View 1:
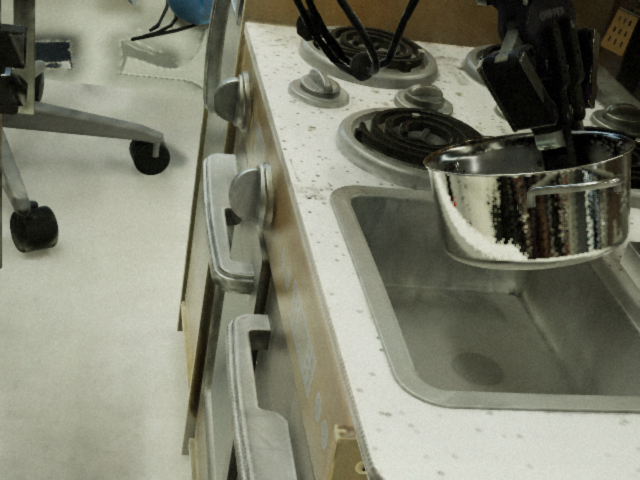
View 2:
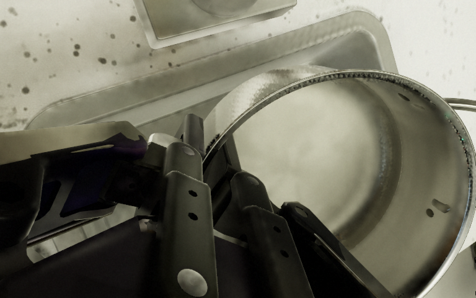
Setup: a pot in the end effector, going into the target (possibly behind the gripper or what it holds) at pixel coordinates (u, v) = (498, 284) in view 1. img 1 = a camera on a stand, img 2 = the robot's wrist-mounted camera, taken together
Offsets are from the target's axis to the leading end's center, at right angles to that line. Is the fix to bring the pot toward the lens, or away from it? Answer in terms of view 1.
Toward the lens, 8.4 mm.
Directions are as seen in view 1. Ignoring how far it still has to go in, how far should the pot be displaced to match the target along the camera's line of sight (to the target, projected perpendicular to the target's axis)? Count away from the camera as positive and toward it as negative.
-8.4 mm
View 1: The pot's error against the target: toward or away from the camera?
Away
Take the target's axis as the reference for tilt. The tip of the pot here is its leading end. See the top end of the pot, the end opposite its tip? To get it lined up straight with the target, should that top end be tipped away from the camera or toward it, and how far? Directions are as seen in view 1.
Toward the camera, 9.4 degrees.
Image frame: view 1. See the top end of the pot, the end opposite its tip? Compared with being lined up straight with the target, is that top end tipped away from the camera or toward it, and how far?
Away from the camera, 9.4 degrees.
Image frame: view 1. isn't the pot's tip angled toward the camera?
yes
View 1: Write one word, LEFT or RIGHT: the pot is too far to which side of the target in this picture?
RIGHT
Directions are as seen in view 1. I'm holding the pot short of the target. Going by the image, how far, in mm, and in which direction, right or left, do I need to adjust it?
15.4 mm, left
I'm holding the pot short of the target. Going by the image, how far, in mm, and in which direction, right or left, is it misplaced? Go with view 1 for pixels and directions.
15.4 mm, right
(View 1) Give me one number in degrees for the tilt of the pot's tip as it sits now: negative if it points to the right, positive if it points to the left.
-19.8°
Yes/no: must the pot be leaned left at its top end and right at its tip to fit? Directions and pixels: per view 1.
no
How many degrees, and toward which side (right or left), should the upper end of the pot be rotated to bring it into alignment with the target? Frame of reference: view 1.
19.8° to the right
